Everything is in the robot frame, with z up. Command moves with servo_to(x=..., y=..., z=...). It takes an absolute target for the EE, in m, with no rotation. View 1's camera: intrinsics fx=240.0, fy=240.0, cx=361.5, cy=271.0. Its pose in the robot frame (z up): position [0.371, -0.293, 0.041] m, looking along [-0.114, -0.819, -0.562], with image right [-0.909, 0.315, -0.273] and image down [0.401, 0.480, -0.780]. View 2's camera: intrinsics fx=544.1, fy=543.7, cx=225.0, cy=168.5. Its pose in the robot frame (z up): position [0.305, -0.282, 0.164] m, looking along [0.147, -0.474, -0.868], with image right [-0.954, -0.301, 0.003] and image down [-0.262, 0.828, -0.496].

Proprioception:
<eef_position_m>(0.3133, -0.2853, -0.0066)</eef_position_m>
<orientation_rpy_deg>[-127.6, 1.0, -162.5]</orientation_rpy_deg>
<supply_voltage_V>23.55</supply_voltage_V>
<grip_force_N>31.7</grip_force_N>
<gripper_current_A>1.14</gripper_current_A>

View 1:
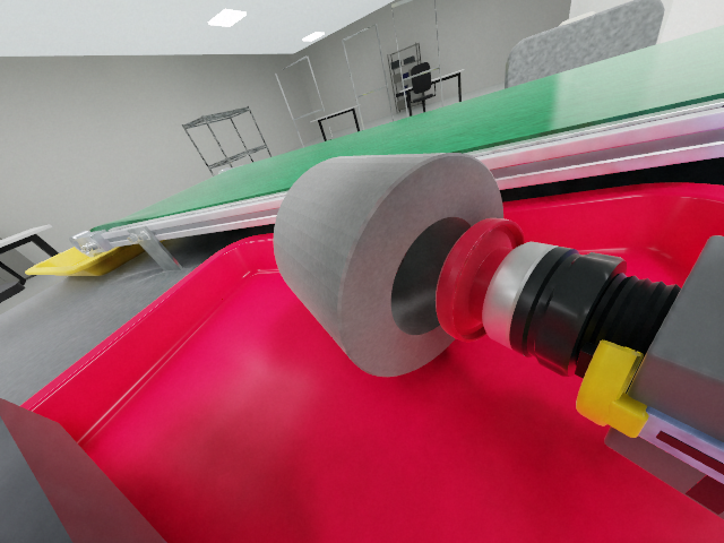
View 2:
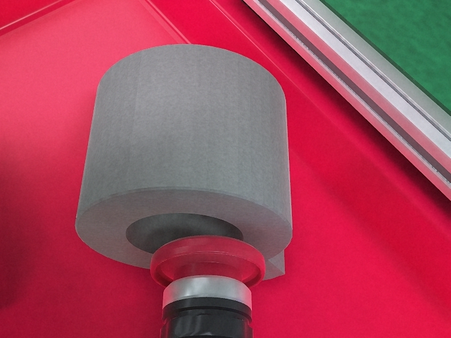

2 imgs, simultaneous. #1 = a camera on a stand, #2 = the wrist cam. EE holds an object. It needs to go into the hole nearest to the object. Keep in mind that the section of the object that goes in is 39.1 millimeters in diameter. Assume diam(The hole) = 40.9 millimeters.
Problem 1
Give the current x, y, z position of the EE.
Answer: (0.3133, -0.2853, -0.0066)
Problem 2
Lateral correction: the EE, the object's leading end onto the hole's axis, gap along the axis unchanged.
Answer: servo_to(x=0.3212, y=-0.2829, z=-0.0046)
